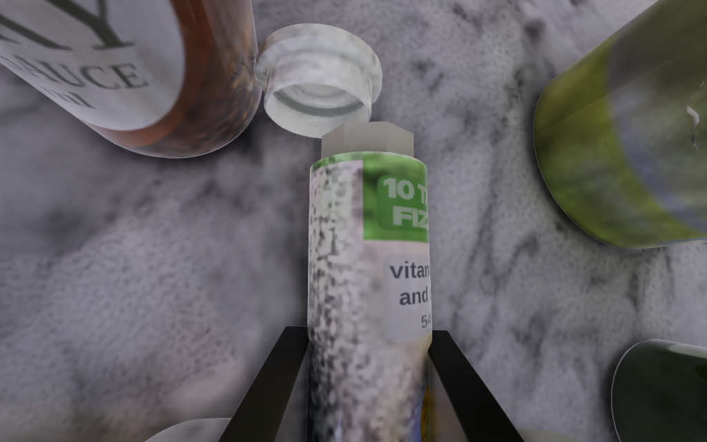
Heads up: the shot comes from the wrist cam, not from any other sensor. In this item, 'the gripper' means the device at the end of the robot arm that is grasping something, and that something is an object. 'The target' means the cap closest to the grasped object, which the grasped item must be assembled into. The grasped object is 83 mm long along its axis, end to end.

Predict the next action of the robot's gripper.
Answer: Move the object 13.3 mm to the left and 3.1 mm further from the camera. Then push it straight in.
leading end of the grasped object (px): [367, 142]
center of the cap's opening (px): [318, 115]
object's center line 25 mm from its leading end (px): [367, 238]
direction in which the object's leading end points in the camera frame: [0.01, -0.99, 0.13]

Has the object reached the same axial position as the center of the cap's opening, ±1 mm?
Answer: no
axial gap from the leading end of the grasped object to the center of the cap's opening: 8.5 mm
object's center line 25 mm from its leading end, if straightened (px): [365, 238]
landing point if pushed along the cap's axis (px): [368, 111]
